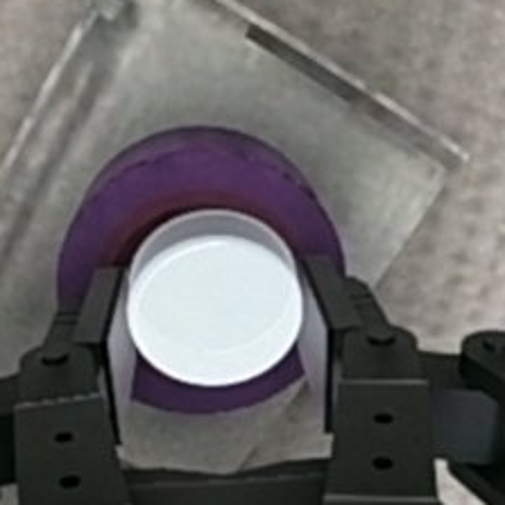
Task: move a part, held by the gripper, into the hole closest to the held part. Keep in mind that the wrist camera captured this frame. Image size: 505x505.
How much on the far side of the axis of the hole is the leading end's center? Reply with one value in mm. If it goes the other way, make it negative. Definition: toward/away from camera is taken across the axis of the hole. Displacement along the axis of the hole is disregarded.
-3.6

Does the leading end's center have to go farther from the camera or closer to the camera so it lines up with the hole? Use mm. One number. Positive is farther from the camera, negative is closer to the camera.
3.6

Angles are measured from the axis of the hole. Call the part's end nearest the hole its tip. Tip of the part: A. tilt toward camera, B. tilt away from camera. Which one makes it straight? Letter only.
B

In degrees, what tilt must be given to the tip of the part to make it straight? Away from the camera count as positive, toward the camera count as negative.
+6°

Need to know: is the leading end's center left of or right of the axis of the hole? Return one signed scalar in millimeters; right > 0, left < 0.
2.7

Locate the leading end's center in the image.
(213, 286)

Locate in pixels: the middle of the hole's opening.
(201, 293)

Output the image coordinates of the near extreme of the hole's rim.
(195, 204)

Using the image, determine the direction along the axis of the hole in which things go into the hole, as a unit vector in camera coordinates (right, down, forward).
[0.00, -0.28, 0.96]

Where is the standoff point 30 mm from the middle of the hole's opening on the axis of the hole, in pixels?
(204, 357)

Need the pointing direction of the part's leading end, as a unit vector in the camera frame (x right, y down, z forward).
[-0.01, -0.38, 0.92]

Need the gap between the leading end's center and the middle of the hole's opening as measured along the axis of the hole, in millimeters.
4.2

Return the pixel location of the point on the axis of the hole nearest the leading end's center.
(202, 301)

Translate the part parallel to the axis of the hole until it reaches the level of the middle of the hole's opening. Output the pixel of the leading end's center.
(212, 279)

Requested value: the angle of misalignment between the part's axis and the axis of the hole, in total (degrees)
6
